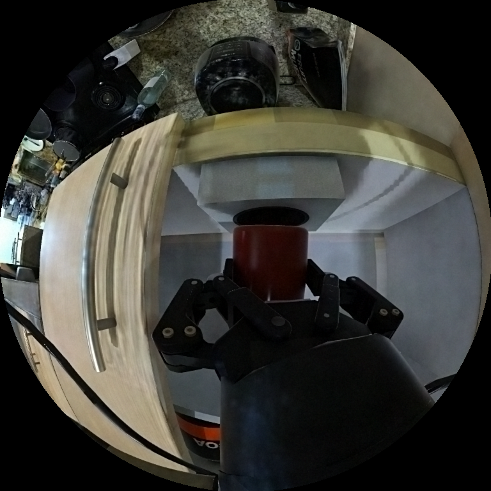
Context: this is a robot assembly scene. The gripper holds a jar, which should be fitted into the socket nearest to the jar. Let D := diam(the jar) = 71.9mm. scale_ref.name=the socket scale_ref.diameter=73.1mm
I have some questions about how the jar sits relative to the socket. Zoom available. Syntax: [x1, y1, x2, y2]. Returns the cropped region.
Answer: [170, 160, 360, 350]
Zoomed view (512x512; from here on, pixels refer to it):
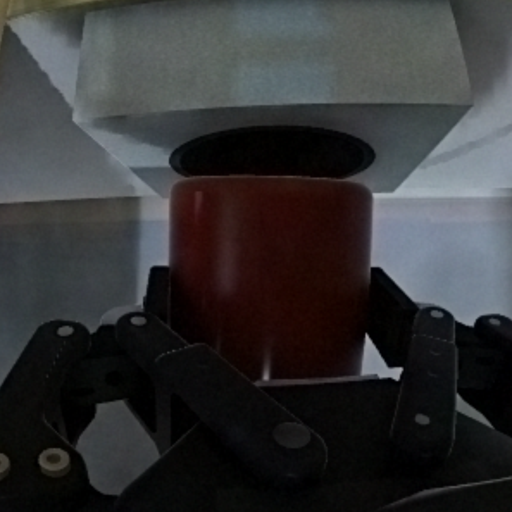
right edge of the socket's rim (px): (363, 162)
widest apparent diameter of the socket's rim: 184 px
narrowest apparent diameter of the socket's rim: 56 px
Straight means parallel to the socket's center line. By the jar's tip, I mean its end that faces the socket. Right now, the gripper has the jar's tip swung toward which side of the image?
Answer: Right
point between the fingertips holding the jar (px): (264, 282)
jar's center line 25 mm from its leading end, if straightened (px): (273, 251)
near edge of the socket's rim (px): (271, 130)
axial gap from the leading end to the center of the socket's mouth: 11.7 mm
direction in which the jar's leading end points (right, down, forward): [0.02, -1.00, -0.06]
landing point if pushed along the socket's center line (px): (270, 149)
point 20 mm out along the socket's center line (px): (273, 213)
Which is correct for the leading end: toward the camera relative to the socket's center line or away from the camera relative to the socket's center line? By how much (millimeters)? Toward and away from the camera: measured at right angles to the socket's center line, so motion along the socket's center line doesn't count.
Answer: Hard to tell from this view: somewhere between 23.0 mm toward and 12.0 mm toward. I'd look again from closer, or from another side.
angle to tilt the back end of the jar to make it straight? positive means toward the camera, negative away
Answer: +12°
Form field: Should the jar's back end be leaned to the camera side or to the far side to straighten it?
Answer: The back end should be leaned 12° to the camera side.
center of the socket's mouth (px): (272, 163)
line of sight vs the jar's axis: 87 deg
